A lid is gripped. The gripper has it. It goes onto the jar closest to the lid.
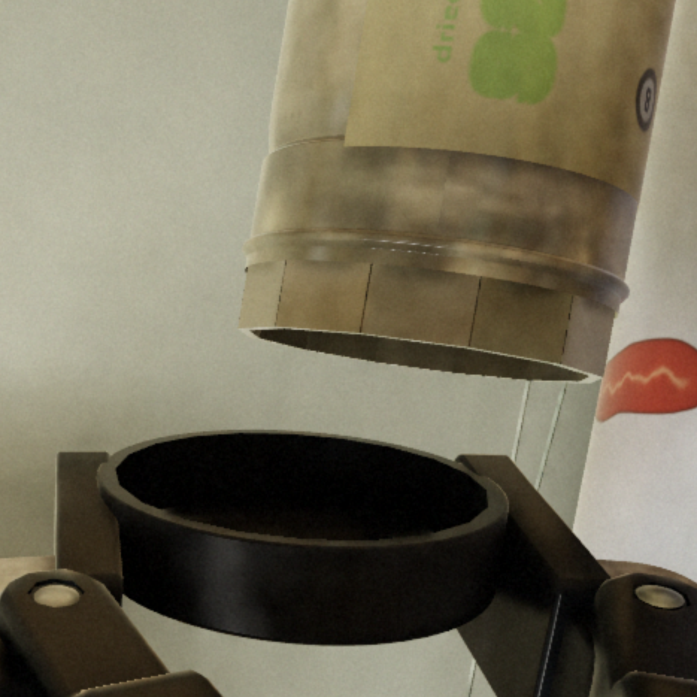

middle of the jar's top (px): (414, 355)
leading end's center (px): (297, 479)
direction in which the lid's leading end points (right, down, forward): [0.02, -0.96, -0.29]
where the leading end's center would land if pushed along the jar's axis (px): (320, 341)
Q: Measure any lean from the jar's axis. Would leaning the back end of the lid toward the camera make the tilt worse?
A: No
